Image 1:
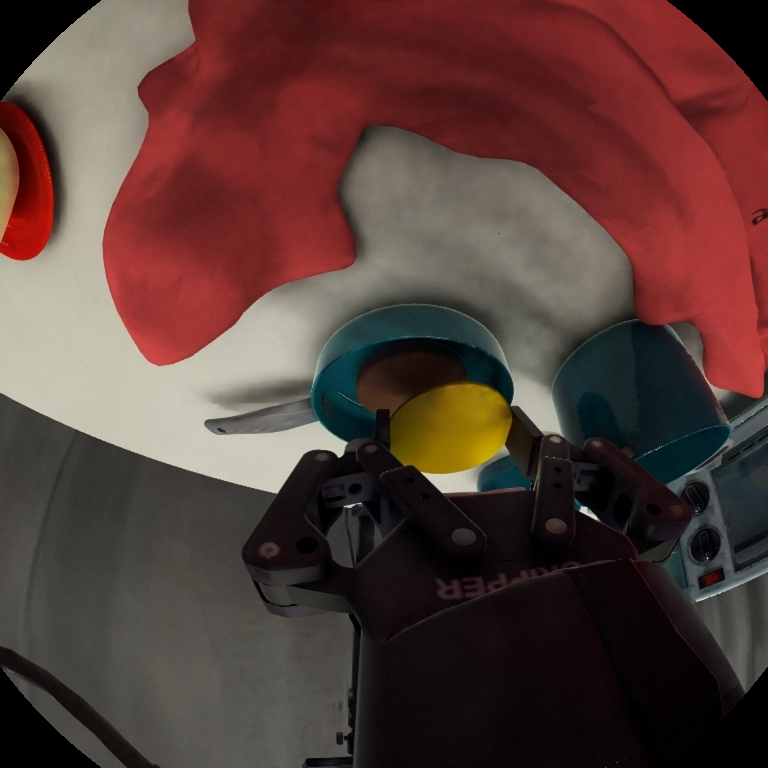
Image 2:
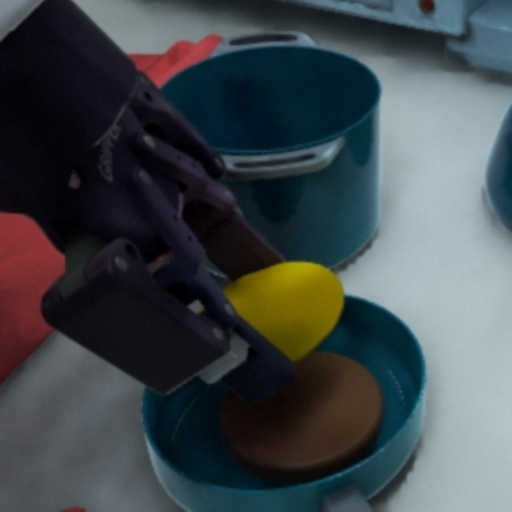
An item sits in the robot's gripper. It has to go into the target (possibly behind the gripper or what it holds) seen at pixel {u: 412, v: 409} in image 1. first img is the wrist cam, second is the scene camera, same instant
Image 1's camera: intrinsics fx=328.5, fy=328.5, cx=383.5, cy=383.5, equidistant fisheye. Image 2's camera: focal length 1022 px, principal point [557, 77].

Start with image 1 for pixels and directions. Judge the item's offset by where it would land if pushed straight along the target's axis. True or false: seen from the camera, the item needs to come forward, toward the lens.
False
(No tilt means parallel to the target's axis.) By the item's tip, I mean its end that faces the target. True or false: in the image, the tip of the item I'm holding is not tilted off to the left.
False
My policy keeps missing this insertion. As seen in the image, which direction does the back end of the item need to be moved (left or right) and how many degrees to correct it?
Left, 2 degrees
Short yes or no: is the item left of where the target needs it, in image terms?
No
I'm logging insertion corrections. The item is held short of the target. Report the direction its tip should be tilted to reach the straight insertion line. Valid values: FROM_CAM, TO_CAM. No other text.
TO_CAM
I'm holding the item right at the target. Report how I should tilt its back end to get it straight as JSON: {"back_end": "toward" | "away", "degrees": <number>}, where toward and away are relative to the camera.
{"back_end": "away", "degrees": 15}
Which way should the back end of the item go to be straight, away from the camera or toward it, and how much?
Away from the camera, 15 degrees.
